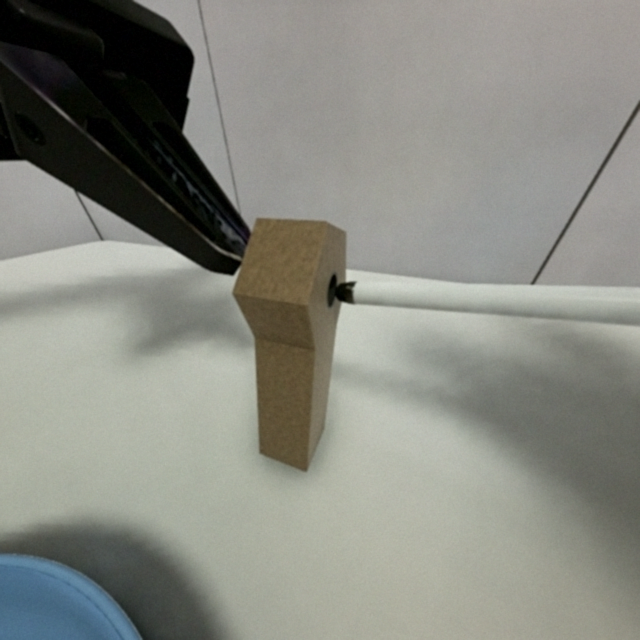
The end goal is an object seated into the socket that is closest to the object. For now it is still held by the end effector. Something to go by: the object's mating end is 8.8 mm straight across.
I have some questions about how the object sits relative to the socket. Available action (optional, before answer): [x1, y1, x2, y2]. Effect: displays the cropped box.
[310, 250, 420, 360]
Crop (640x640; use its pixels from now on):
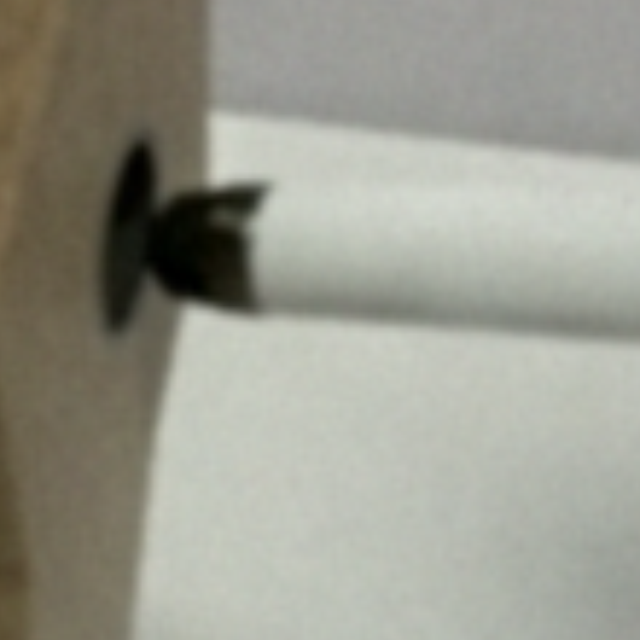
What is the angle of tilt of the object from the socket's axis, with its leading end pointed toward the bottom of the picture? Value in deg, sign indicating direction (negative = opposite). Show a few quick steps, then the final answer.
Leading end at (151, 245)
20 mm back along its center line: (449, 260)
If it were straight, that would be at (454, 288)
The difference has a component of 26.3 px toward the top of the picture
At about 16.37 px/mm, that's 26.3 / 16.37 = 1.6 mm
Its rear end leans asin(1.6 / 20) = 5° that way, so its leading end points toward the bottom of the picture
Answer: 5
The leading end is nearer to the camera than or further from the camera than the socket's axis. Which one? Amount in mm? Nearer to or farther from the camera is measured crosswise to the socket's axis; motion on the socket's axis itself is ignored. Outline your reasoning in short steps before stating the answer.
Leading end at (151, 245), socket at (130, 237)
Gap along the axis ≈ 0.4 mm
Pushed straight in, it lands at (145, 244)
Its miss has a component of 15.7 px further from the camera
Scale that way ≈ 3.6 px/mm
Offset = 15.7 / 3.6 = 4.4 mm
Answer: further, 4.4 mm
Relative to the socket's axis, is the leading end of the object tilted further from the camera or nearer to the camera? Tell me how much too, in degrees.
further, 13 deg
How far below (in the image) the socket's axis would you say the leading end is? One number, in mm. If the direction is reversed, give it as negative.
0.3
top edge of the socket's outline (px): (145, 139)
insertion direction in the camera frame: [-0.94, -0.17, 0.28]
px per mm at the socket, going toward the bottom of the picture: 15.6
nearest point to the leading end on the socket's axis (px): (136, 238)
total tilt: 14 deg
